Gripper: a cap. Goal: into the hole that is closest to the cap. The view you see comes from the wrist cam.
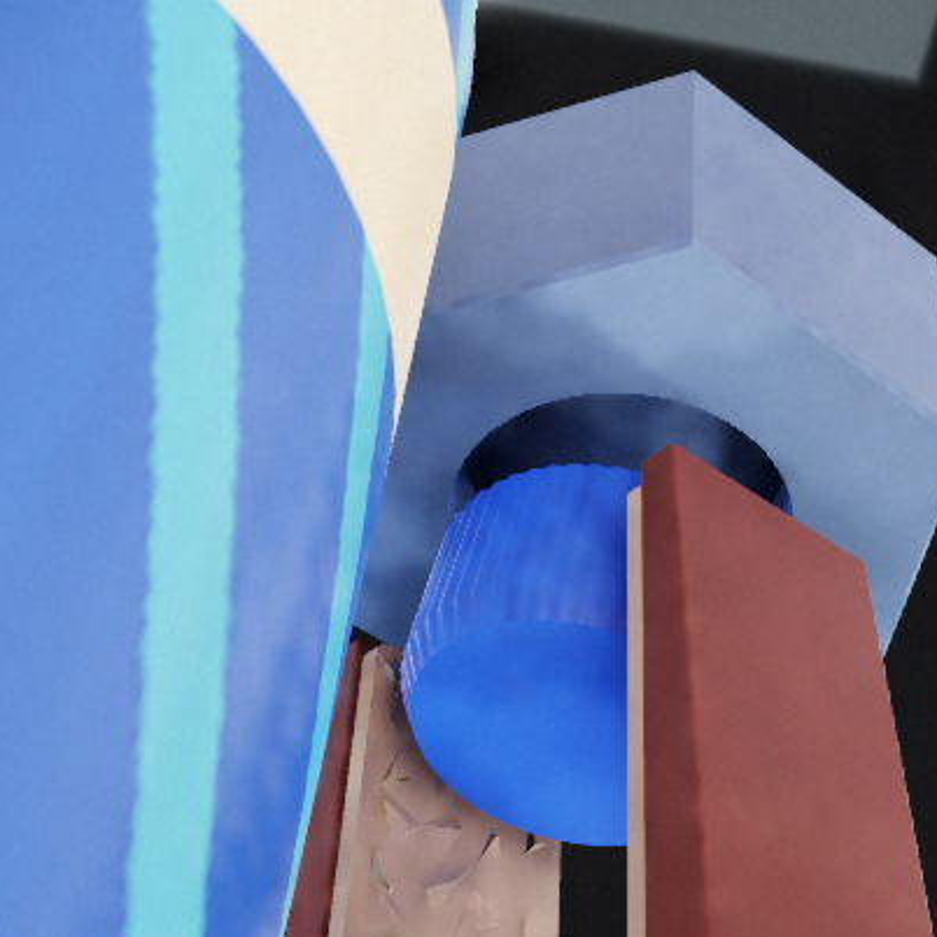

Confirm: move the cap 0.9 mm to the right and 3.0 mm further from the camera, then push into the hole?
No. That move goes the wrong way. Tilt the cap's tail end 7° to the right, pivoting on its leading end. Move the cap 0.9 mm to the right and 3.0 mm nearer to the camera. Then guide it straight in.
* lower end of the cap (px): (606, 593)
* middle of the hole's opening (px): (620, 524)
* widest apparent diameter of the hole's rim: 345 px
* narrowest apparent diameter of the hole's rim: 247 px
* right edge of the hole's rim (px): (793, 534)
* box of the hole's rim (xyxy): [449, 393, 793, 642]
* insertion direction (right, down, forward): [0.04, -0.56, 0.82]
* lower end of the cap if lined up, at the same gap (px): (618, 569)
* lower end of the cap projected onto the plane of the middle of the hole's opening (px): (609, 547)
